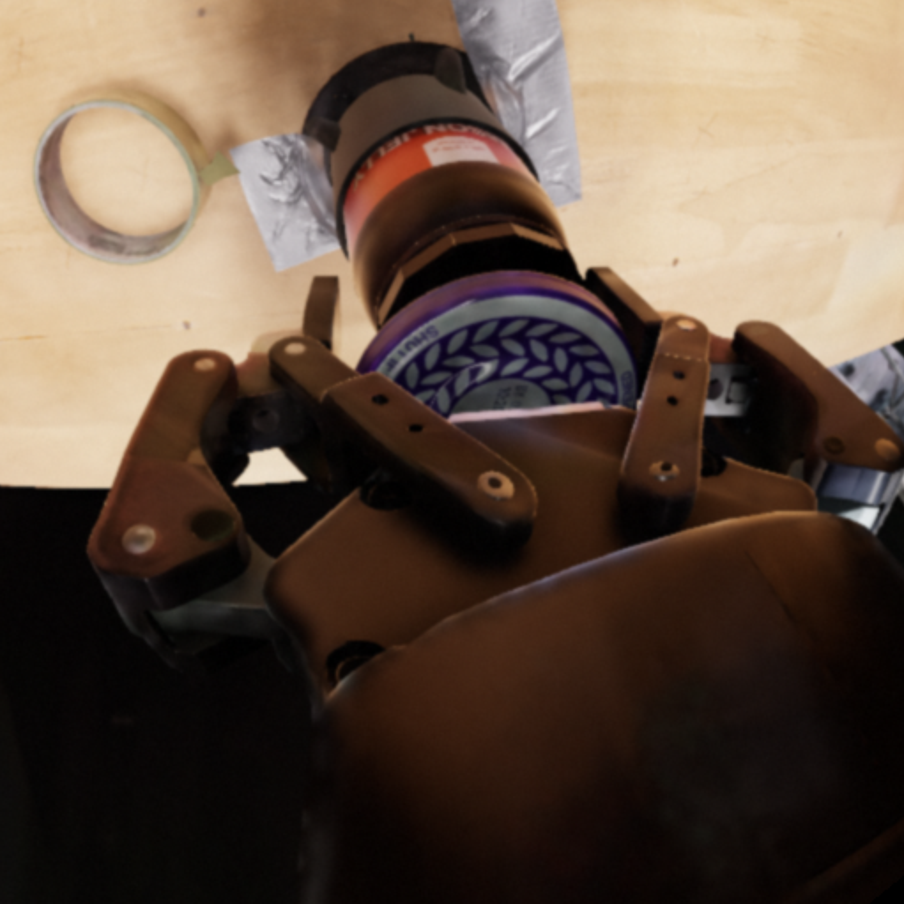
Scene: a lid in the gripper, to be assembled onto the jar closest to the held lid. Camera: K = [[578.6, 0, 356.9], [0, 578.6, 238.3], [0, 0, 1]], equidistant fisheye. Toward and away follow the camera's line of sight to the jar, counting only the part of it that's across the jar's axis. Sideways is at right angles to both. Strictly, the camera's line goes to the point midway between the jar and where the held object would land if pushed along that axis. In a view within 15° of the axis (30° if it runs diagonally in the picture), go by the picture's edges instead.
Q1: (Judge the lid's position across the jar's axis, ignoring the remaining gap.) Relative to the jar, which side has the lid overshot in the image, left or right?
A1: Left
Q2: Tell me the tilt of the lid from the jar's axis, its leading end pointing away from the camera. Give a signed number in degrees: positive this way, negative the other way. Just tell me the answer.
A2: 11
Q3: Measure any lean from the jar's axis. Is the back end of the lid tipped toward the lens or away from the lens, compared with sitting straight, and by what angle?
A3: Toward the lens, 11°
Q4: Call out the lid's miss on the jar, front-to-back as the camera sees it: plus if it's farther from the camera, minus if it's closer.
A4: -6.2 mm
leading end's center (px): (494, 405)
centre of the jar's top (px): (489, 330)
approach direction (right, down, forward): [-0.07, -0.49, 0.87]
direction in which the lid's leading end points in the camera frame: [0.00, -0.33, 0.95]
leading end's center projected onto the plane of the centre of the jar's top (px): (464, 322)
